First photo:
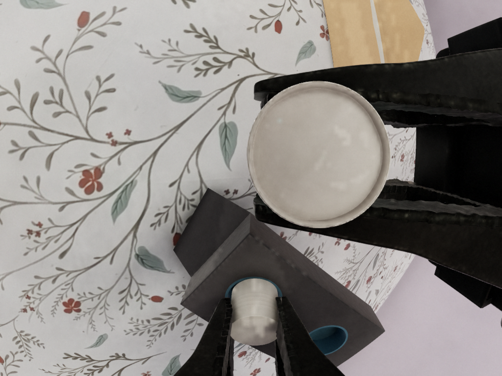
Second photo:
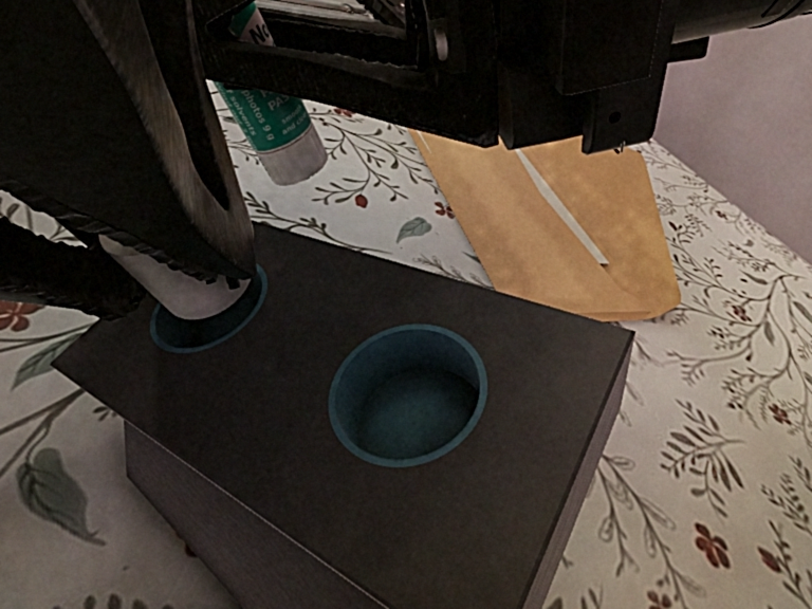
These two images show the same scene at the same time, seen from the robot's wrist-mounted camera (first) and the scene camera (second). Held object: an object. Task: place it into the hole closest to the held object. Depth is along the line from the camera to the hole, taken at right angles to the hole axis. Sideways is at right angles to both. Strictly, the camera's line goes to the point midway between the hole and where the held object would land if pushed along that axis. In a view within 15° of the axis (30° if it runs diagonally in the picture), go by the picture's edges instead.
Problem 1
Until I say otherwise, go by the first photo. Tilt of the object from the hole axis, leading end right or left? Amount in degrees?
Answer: 0.9 degrees left

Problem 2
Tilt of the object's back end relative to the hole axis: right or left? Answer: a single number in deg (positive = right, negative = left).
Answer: 0.9

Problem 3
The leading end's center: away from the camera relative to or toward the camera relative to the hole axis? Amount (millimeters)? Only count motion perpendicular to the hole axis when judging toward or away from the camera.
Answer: 4 mm toward

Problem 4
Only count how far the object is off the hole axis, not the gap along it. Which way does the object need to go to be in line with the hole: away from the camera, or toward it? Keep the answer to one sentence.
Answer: It needs to go away from the camera.

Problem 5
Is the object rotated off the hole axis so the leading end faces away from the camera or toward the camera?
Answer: Toward

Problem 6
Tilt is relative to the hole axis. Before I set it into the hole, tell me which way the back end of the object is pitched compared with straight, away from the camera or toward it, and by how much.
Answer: Away from the camera by 7.3°
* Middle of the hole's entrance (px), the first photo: [253, 299]
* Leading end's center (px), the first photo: [254, 294]
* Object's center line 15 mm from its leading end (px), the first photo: [255, 321]
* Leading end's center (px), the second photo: [209, 280]
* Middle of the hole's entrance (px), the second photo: [208, 301]
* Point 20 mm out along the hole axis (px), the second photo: [151, 229]
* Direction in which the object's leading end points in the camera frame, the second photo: [0.19, 0.55, 0.82]
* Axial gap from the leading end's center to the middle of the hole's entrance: 2 mm
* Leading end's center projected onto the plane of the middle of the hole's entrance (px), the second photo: [213, 286]
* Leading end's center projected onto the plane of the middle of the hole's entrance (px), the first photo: [254, 292]

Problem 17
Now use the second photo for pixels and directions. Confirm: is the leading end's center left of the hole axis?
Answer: No

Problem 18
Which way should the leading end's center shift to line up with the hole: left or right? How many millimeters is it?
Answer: 3 mm left
